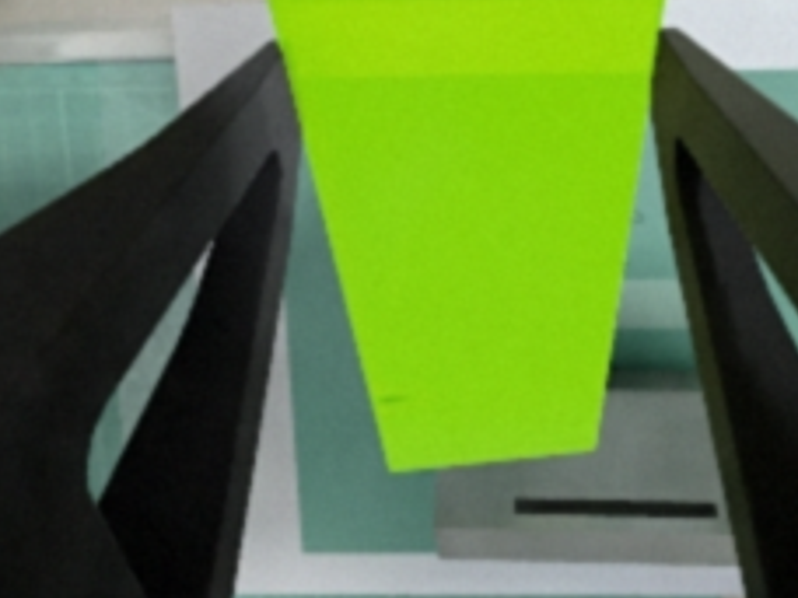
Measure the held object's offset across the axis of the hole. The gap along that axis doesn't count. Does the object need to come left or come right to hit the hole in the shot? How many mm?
Right, 31 mm
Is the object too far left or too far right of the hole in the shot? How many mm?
Left, 31 mm
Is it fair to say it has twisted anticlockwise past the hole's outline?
Yes
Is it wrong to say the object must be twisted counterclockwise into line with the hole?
Yes
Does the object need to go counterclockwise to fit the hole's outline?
No
